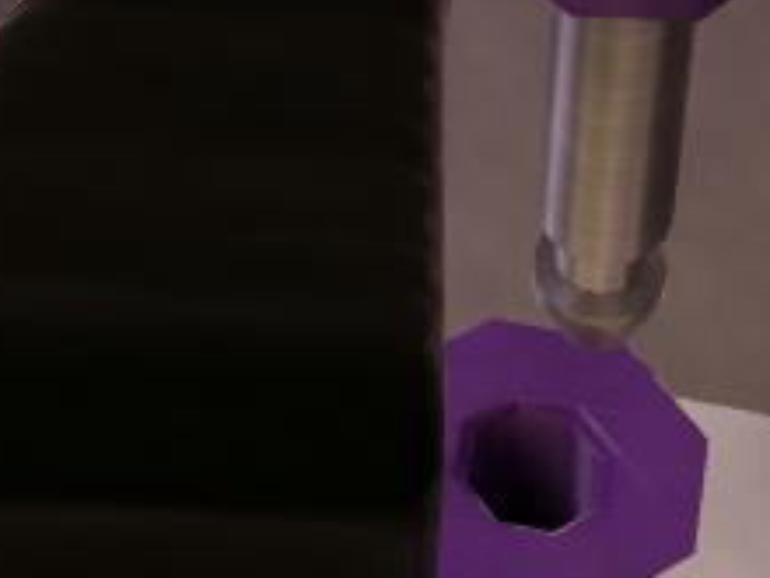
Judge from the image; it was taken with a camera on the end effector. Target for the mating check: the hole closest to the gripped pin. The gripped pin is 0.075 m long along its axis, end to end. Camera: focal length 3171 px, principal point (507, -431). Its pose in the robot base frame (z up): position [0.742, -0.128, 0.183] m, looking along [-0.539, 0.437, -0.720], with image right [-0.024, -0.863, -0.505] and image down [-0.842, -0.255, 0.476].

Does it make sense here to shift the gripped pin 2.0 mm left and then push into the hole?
Not yet. Swing the gripped pin's back end 3.4° right and 6.6° away from the camera, pivoting on its leading end. Then make that move, and guide it straight in.

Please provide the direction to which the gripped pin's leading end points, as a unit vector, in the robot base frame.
[-0.98, 0.13, -0.11]

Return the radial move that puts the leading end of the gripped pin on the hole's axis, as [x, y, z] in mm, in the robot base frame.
[0.3, 1.8, 0.8]

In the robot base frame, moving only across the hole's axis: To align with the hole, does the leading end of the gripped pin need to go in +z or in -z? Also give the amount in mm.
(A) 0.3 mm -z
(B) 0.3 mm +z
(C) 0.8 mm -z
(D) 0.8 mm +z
D
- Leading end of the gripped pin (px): (595, 325)
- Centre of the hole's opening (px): (536, 464)
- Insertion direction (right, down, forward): [-0.11, 0.80, 0.58]
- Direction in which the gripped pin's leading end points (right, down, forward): [-0.04, 0.74, 0.67]
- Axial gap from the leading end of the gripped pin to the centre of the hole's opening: 14.0 mm
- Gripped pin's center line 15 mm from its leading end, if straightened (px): (627, 154)
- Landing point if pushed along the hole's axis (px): (566, 470)
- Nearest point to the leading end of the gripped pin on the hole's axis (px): (562, 319)
